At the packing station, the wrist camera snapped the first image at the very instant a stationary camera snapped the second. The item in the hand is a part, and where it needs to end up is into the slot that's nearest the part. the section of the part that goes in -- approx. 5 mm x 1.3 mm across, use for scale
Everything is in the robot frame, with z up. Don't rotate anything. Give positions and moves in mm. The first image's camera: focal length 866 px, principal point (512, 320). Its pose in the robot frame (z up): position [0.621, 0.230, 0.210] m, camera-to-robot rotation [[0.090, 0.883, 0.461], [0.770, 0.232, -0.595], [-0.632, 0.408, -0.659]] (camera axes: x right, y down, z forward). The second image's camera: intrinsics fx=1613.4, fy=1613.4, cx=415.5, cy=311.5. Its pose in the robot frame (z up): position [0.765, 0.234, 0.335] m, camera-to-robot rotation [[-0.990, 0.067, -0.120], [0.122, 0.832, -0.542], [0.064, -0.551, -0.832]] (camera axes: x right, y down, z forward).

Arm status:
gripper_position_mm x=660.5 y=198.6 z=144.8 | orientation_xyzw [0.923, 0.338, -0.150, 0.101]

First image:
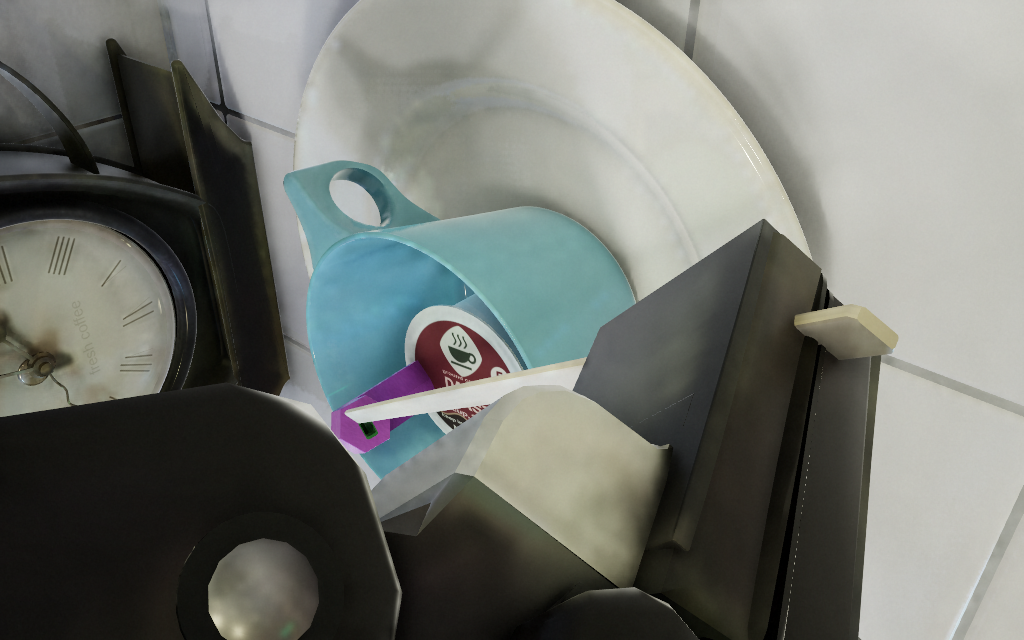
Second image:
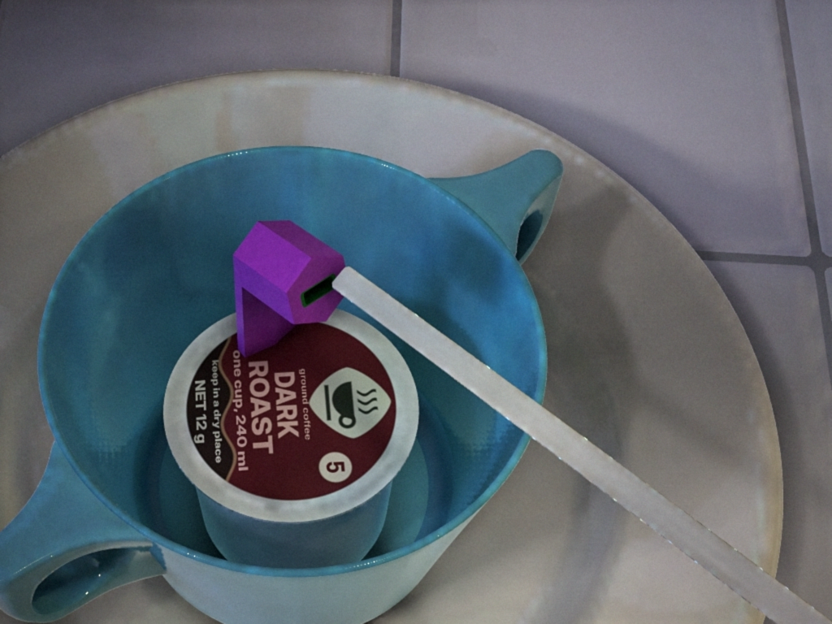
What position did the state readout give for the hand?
x=660.5 y=198.6 z=144.8

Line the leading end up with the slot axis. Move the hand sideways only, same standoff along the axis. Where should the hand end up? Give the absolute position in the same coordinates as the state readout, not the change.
x=663.0 y=201.2 z=142.6
